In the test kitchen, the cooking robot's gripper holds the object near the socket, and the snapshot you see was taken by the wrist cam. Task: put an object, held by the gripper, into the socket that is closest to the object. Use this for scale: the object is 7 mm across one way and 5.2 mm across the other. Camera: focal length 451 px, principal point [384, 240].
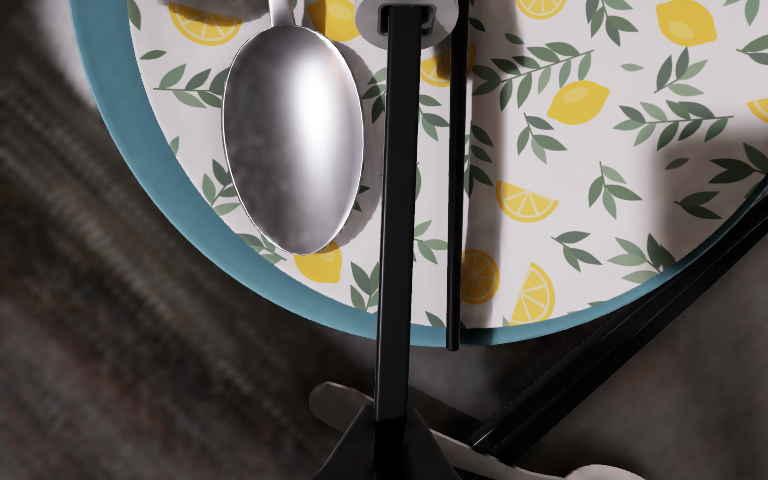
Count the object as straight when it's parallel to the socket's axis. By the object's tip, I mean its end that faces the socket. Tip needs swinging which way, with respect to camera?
Away from the camera.
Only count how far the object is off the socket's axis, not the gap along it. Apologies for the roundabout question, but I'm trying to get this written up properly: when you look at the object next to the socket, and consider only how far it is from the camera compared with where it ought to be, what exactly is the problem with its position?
It's too close to the camera
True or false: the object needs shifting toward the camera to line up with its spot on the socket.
False
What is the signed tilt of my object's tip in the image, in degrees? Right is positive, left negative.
3.8°
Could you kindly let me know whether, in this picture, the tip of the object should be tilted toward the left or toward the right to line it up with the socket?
The tip should be tilted toward the left.
